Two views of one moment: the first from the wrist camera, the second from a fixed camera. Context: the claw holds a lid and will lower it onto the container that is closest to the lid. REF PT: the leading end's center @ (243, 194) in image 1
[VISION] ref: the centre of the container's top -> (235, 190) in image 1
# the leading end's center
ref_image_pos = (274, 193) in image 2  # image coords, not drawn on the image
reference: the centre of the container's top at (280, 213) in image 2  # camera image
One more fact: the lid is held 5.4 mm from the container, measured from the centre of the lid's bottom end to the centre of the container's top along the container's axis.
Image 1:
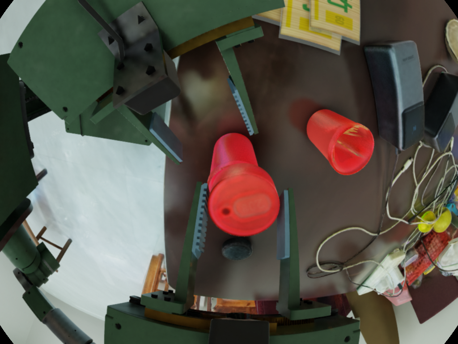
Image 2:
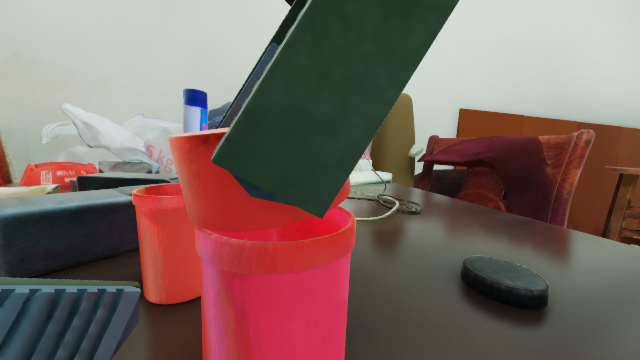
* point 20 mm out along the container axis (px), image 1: (236, 206)
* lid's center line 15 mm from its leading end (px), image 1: (243, 203)
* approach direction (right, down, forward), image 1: [0.00, -0.51, 0.86]
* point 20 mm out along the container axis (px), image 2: (281, 149)
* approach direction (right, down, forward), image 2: [-0.04, 0.99, 0.13]
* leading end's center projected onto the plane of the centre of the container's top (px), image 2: (273, 208)
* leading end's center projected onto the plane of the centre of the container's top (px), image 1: (243, 190)

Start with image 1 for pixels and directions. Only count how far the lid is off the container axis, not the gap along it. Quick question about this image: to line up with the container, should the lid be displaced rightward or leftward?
It should be displaced leftward.

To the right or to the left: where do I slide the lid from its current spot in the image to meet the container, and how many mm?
To the left, 5.9 mm

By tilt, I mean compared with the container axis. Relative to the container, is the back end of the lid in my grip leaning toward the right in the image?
No

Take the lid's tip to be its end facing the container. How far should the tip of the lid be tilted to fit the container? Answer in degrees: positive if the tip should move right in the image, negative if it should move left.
-2.7°

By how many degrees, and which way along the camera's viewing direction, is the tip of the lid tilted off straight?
11.8° away from the camera
